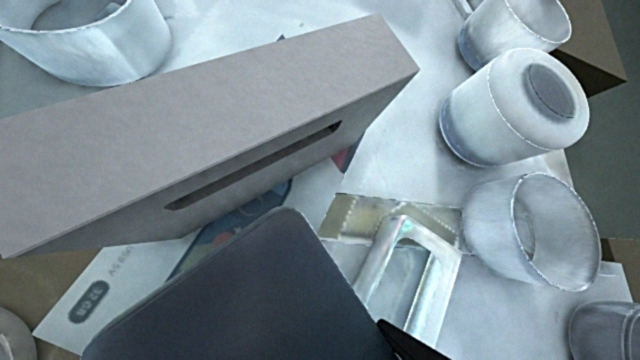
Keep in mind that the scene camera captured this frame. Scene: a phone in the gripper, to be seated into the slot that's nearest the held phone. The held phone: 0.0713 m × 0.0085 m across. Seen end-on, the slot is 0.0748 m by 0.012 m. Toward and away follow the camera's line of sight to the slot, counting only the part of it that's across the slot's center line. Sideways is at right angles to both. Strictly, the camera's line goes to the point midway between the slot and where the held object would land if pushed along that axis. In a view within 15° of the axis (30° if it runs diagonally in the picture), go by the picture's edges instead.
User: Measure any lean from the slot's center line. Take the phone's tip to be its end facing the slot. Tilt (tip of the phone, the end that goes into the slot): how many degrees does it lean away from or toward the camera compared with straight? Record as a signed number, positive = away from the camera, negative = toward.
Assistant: -11.6°
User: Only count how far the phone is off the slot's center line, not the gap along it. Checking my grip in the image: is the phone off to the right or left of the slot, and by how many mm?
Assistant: Left, 35 mm
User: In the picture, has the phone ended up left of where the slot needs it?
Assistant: Yes
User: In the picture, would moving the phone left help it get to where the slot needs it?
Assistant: No
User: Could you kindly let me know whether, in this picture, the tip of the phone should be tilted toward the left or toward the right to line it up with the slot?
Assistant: The tip should be tilted toward the right.
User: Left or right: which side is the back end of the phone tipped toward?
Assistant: Right
